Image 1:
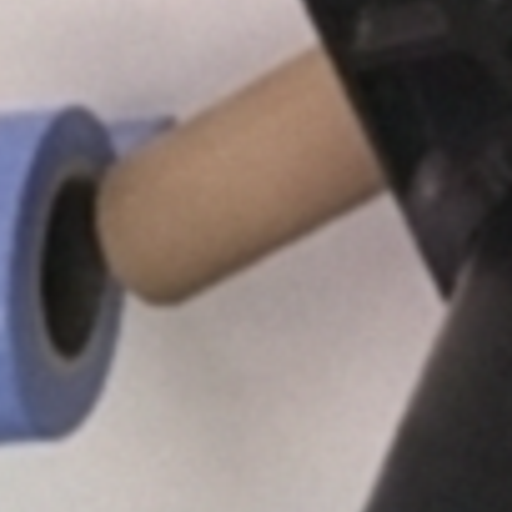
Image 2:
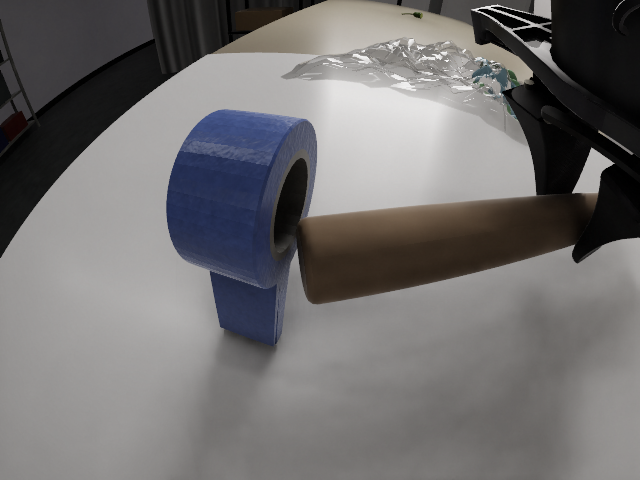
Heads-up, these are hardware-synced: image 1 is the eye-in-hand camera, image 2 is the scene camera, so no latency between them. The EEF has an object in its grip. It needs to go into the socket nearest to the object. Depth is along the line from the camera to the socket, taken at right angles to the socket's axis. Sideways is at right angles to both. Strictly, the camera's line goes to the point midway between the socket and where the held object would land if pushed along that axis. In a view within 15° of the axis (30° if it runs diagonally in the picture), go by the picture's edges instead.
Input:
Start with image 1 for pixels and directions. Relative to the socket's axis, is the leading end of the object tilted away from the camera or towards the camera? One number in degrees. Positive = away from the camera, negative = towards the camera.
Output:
+20

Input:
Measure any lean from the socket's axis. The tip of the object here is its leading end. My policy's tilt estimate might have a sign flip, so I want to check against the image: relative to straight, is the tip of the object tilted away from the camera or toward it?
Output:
The tip is tilted away from the camera.

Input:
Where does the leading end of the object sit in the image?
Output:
[142, 234]

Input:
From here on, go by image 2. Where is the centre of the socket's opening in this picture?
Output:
[292, 205]

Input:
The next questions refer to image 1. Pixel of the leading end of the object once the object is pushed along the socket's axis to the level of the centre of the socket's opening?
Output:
[112, 237]

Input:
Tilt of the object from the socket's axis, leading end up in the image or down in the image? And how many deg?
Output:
down, 19 degrees

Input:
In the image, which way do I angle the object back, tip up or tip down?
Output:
Tip up

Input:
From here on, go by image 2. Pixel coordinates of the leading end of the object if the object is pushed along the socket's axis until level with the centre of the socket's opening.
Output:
[284, 257]

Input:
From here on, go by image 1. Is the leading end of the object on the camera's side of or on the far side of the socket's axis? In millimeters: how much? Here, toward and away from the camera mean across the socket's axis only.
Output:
far side, 16 mm

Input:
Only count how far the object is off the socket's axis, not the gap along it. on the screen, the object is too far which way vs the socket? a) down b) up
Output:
b

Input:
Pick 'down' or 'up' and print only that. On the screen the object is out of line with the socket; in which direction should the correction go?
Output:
down

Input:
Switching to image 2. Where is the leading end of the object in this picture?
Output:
[301, 262]

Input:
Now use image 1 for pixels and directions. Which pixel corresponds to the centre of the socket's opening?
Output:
[75, 262]

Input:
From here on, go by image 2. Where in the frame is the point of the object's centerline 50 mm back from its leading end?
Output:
[447, 240]

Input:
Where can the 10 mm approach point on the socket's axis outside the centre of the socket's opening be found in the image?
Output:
[327, 214]

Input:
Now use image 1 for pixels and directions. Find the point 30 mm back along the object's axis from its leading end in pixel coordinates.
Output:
[279, 156]
